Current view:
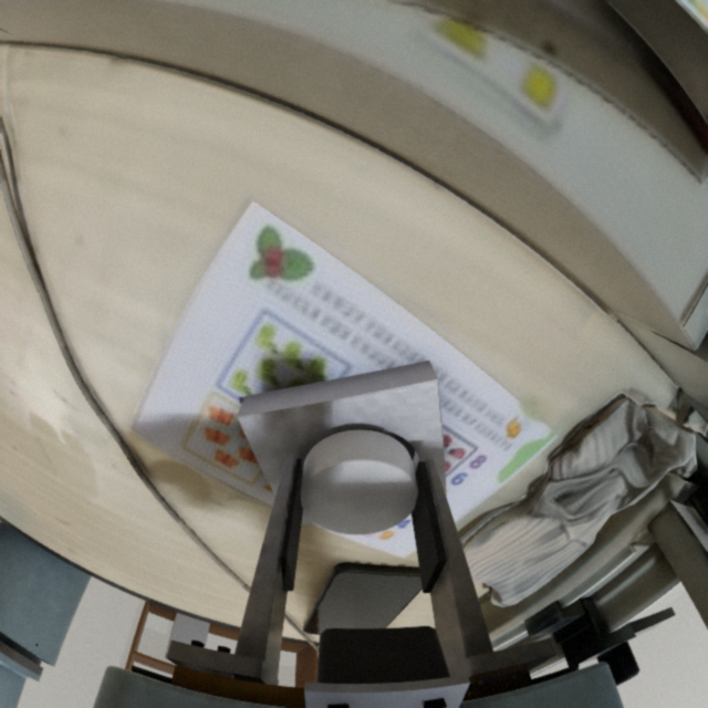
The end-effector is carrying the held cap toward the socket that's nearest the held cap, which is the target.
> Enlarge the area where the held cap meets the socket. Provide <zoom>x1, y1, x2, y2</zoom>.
<zoom>280, 380, 480, 580</zoom>
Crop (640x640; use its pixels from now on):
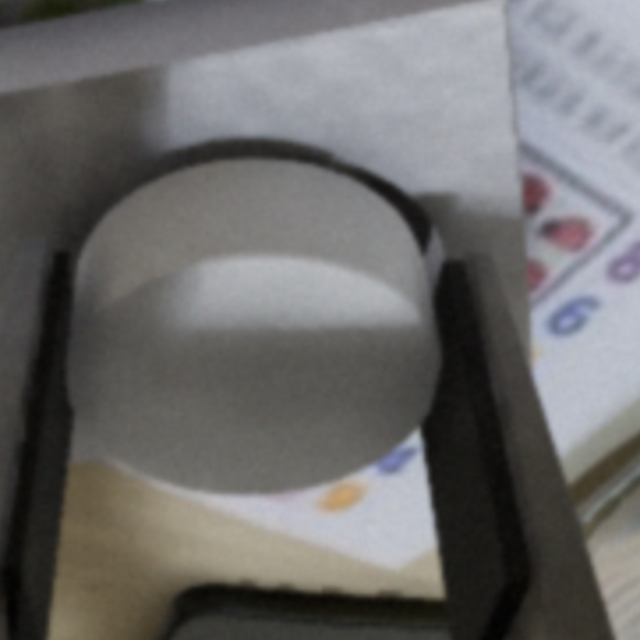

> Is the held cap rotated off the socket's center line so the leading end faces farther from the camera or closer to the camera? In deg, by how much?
0°

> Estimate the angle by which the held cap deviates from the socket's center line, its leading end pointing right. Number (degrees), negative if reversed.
1

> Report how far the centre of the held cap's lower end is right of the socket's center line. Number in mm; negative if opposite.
-4

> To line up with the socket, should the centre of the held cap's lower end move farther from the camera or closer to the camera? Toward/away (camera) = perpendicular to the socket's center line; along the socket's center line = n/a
Farther

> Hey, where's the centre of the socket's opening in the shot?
[273, 290]

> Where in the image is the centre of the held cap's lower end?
[250, 293]

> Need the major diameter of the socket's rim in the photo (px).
347

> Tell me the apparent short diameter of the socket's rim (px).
242

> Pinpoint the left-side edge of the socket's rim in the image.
[100, 301]

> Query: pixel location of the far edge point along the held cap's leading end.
[260, 402]

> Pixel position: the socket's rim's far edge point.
[280, 398]

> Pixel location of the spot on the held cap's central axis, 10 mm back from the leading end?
[252, 342]

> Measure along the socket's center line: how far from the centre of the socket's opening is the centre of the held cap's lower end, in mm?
5 mm

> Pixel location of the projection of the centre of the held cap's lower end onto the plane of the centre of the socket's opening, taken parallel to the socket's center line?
[248, 269]

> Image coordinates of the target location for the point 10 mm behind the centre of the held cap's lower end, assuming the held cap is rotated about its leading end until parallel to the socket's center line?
[253, 342]
